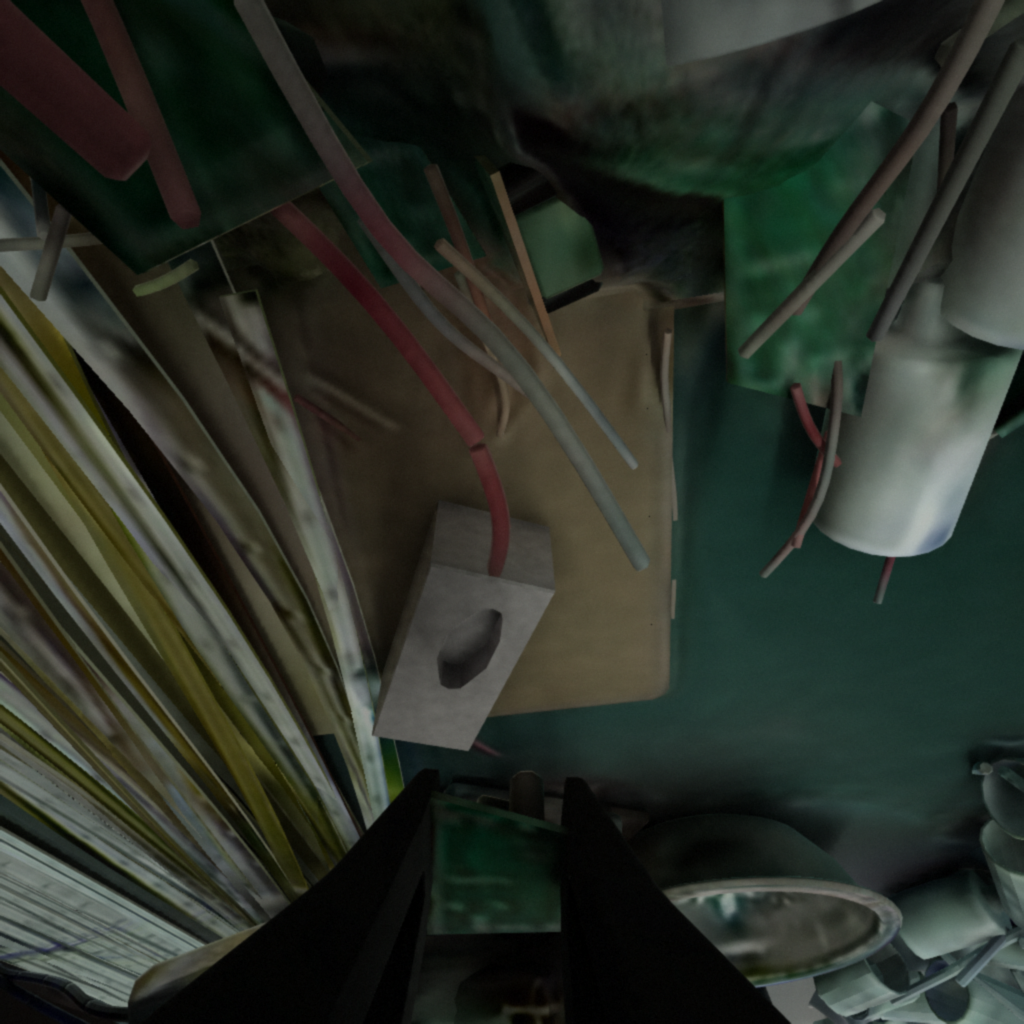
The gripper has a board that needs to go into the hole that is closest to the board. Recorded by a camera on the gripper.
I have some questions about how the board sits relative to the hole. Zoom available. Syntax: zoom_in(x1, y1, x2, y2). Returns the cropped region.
zoom_in(210, 550, 660, 1000)
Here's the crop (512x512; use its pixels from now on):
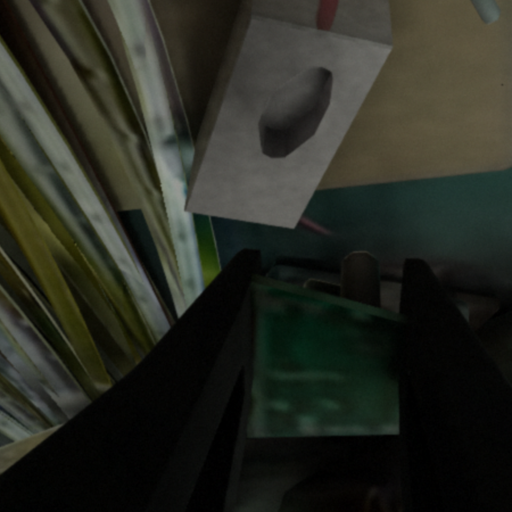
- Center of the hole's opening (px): (292, 114)
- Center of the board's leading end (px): (328, 303)
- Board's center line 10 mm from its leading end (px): (329, 368)
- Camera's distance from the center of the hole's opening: 14.3 cm
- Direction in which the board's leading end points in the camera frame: [-0.03, -0.51, 0.86]
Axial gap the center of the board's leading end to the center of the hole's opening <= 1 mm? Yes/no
No
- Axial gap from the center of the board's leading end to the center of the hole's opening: 38.4 mm
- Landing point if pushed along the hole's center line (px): (329, 107)
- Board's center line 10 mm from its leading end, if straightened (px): (328, 373)
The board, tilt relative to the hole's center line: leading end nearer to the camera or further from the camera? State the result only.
Further
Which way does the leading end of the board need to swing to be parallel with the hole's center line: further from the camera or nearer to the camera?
Nearer
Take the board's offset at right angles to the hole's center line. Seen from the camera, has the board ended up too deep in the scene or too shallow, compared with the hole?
Too shallow
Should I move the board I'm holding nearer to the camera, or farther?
I should move it farther.
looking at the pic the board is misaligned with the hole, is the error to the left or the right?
to the right
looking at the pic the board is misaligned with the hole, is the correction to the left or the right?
to the left
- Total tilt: 8°
